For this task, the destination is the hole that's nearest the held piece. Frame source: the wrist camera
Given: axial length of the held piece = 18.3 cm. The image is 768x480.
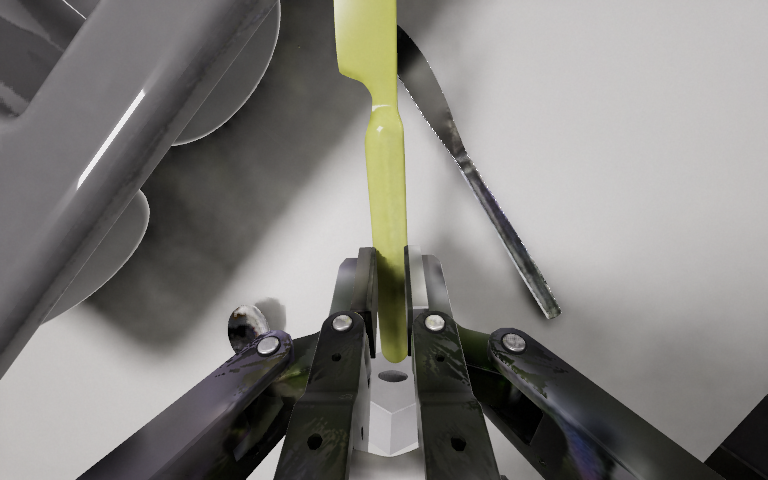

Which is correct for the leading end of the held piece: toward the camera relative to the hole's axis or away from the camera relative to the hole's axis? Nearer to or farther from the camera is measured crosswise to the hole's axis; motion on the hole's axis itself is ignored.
Toward
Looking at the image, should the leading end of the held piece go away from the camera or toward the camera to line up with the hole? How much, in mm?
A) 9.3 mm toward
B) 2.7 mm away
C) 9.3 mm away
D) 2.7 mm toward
C
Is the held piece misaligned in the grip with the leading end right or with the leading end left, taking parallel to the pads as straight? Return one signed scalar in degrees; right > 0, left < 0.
0
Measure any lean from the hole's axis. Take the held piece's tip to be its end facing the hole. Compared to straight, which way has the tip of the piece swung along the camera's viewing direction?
Away from the camera
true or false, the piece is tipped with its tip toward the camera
false
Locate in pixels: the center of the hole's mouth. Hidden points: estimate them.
(392, 376)
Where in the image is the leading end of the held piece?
(395, 358)
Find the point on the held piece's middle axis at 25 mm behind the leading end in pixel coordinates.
(393, 314)
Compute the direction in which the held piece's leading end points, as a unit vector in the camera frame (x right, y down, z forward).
[0.05, 0.92, 0.39]
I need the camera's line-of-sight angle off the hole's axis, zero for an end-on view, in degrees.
45
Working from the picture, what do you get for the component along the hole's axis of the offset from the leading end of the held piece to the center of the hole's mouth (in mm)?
20.1
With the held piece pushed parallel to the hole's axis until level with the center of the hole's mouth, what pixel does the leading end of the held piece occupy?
(393, 390)
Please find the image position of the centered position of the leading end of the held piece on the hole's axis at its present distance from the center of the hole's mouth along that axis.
(394, 344)
